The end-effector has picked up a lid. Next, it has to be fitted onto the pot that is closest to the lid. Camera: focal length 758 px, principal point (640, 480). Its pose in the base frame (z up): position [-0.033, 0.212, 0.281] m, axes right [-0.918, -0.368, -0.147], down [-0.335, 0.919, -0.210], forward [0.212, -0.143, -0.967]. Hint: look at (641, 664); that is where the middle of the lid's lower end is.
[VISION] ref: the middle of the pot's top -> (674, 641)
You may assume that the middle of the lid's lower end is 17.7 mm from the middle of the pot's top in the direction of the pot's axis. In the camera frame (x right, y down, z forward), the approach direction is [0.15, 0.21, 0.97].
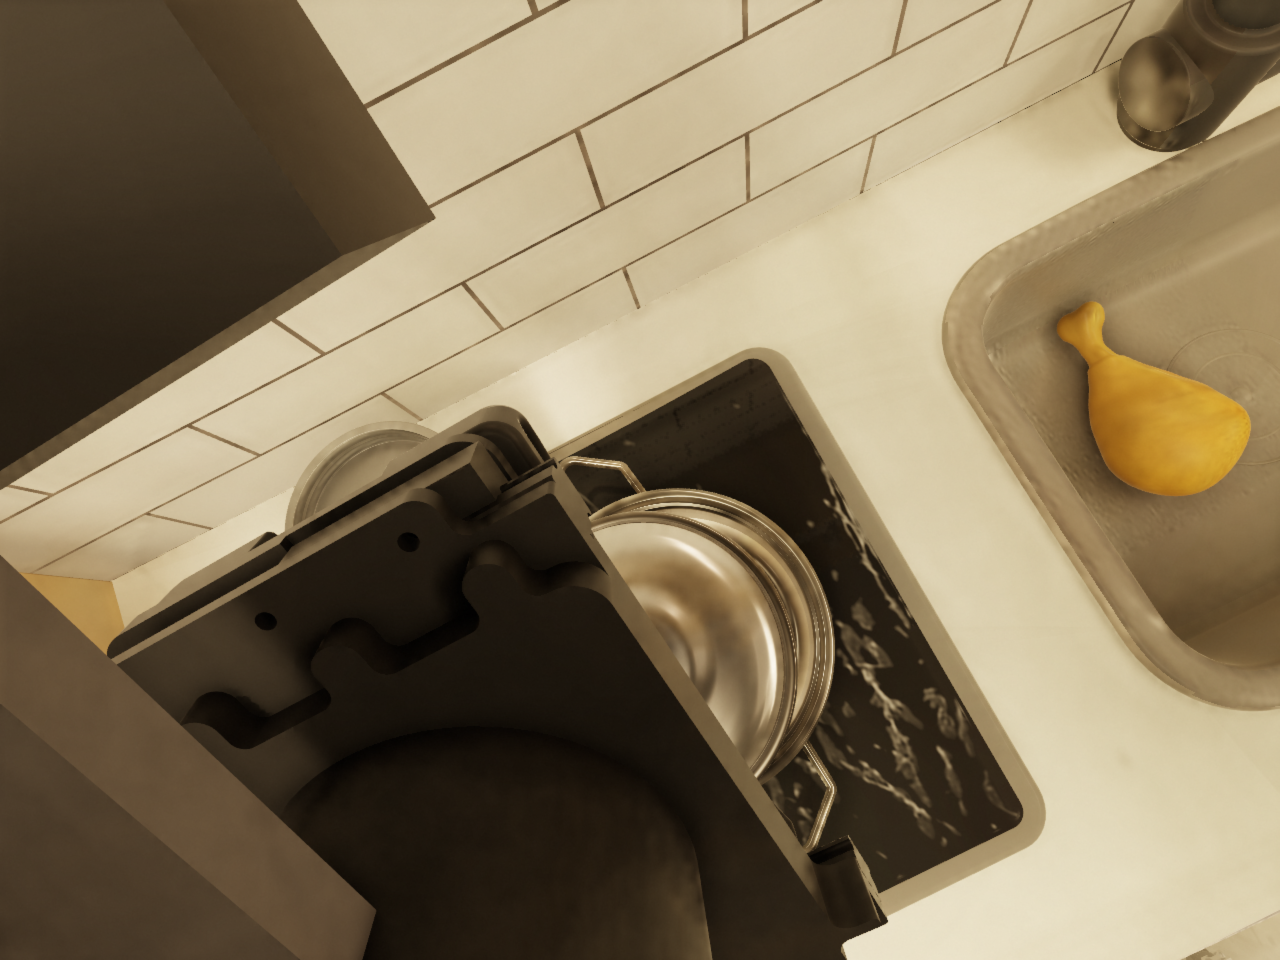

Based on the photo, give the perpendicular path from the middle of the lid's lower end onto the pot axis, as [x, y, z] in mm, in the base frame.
[-5.0, -9.2, 0.0]
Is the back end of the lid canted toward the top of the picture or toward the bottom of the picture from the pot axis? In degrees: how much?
Down, 2 deg
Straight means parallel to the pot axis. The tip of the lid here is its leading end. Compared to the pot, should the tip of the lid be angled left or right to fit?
Left.
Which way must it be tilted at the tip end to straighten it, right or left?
left
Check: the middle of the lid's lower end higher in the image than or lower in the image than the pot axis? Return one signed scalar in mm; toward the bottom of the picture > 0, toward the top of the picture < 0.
6.7
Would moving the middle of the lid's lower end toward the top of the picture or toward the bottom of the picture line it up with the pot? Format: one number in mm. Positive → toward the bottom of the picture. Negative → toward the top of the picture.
-6.7
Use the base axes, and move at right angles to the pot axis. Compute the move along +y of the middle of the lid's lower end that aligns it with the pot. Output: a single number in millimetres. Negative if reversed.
-9.2
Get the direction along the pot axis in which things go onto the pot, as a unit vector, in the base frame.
[0.00, 0.00, -1.00]
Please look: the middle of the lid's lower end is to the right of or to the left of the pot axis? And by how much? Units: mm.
Left, 8.0 mm
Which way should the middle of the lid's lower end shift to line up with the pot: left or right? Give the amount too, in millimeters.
Right, 8.0 mm
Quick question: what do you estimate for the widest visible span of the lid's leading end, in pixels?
317 px
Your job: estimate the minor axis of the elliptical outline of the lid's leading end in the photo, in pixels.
298 px
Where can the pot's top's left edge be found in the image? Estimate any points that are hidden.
(521, 641)
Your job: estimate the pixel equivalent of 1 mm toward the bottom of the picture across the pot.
3.2
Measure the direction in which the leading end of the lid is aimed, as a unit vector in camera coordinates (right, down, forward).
[0.25, 0.17, 0.95]
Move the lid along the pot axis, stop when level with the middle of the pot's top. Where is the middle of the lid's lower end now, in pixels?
(649, 662)
